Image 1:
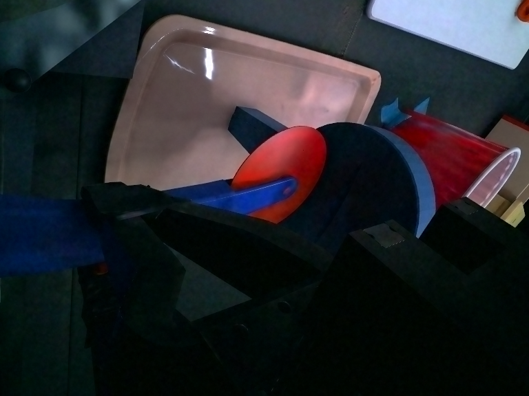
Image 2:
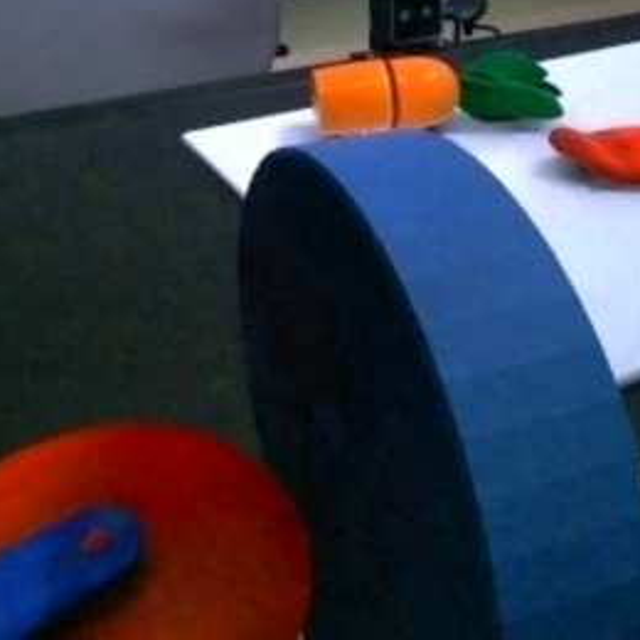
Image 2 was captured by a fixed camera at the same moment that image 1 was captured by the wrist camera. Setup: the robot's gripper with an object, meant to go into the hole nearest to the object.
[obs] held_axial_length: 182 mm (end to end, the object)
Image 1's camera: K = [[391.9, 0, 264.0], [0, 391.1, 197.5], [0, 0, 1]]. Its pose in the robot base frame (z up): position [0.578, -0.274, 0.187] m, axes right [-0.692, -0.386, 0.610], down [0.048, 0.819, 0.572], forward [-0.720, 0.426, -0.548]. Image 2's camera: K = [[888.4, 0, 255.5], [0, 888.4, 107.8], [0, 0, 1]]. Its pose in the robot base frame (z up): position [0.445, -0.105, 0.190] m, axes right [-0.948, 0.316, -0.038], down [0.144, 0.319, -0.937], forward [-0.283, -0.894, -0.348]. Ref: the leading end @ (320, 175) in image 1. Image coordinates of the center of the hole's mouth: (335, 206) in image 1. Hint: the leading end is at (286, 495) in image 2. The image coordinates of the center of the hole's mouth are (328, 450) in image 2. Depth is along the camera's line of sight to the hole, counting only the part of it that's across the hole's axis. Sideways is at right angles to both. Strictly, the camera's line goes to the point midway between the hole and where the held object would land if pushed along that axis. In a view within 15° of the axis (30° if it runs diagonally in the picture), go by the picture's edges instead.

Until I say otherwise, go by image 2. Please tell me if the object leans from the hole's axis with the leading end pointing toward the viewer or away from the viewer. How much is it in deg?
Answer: 4 degrees away

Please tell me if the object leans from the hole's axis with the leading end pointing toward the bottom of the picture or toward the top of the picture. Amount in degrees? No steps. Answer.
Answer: 6 degrees up

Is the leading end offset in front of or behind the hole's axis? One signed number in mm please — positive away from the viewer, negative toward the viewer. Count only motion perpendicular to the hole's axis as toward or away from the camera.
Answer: 17.4

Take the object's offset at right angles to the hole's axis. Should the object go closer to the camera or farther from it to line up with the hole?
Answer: Closer

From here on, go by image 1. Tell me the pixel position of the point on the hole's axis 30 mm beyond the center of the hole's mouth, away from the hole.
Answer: (299, 210)

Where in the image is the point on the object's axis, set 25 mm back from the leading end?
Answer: (285, 180)

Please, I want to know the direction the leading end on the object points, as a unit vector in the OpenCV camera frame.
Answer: [0.75, -0.14, 0.65]

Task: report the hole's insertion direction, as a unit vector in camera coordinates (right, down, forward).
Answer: [0.69, -0.05, 0.72]

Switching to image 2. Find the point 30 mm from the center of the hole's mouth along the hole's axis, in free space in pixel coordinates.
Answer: (117, 508)

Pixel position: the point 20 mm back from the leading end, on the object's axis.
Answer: (166, 545)

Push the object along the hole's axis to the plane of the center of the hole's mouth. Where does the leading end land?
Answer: (305, 489)

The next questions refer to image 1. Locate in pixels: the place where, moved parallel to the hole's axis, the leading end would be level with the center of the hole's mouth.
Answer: (323, 175)

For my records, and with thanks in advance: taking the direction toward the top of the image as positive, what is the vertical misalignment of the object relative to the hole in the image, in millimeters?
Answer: +16.7 mm
